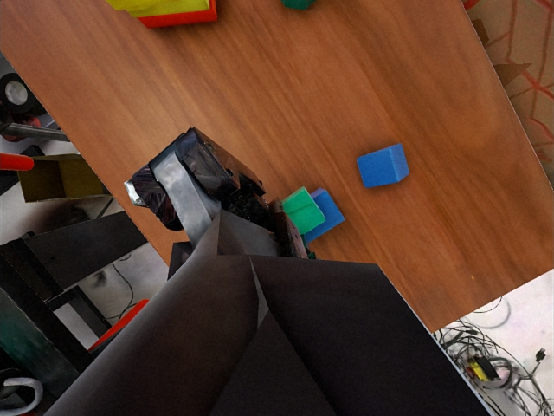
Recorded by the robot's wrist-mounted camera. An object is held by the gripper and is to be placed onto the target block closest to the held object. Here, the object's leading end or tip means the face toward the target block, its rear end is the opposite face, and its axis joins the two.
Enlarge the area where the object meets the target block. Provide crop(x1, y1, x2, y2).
crop(190, 110, 380, 300)
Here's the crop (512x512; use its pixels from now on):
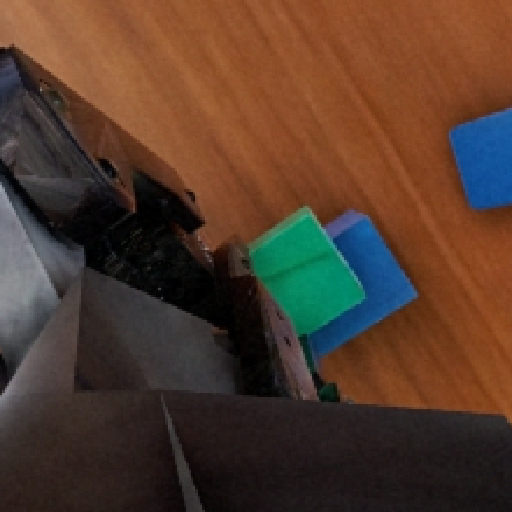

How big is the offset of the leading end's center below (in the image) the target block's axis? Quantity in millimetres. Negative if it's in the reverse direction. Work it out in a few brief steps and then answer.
Leading end at [247, 300], target block at [308, 310]
Gap along the axis ≈ 4.2 mm
Pushed straight on, it lands at [248, 297]
Its miss has a component of 12.6 px up in the image
Scale that way ≈ 3.25 px/mm
Offset = 12.6 / 3.25 = 3.9 mm
Final answer: -3.9
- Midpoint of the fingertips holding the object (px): [246, 306]
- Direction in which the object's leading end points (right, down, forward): [0.05, -0.27, 0.96]
